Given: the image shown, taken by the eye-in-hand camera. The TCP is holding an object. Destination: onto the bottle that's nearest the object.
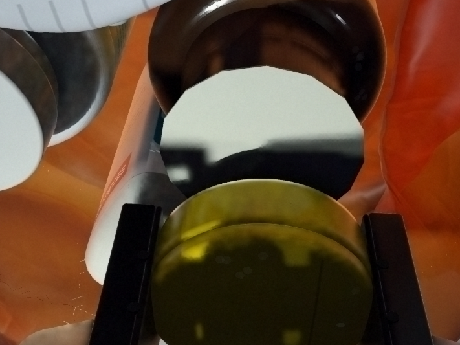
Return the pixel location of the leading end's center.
(260, 257)

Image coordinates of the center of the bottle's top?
(261, 156)

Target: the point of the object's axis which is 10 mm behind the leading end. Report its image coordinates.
(260, 299)

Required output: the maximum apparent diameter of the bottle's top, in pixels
204 px

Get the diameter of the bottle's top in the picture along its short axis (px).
157 px

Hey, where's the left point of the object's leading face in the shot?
(157, 254)

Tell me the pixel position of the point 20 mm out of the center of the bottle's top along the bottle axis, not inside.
(257, 239)

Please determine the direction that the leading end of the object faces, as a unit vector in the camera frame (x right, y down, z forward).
[0.03, -0.71, 0.71]

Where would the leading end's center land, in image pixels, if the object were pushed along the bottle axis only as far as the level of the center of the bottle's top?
(262, 223)

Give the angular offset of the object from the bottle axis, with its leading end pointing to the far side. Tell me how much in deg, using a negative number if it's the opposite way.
+2

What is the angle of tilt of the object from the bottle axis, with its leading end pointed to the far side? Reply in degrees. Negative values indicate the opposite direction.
+2

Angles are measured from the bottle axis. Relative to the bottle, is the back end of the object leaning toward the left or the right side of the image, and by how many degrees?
Toward the right side, 2 degrees

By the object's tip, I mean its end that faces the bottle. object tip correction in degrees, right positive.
2

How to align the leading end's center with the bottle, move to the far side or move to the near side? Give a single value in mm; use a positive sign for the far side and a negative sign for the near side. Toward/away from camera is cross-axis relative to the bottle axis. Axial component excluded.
-17.7

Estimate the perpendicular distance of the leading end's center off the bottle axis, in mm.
17.7 mm
